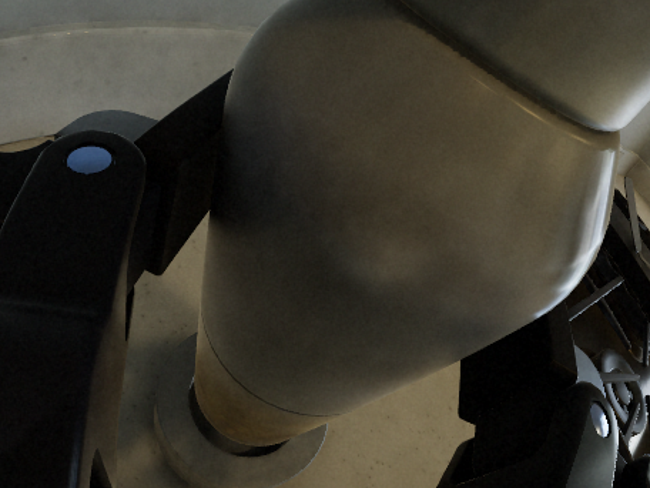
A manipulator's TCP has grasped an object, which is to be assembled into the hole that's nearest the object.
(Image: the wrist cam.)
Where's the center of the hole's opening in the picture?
(246, 400)
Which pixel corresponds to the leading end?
(258, 382)
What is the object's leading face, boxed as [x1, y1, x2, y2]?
[194, 323, 318, 446]
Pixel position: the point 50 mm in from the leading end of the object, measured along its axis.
(282, 349)
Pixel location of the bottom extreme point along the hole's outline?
(244, 457)
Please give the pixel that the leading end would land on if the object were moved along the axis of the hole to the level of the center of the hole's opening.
(245, 401)
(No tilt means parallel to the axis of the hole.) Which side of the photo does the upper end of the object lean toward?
The left.
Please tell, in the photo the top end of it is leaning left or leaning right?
left
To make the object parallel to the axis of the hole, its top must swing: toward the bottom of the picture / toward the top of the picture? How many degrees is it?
up, 10°
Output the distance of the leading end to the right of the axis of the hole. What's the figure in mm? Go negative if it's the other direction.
-0.5
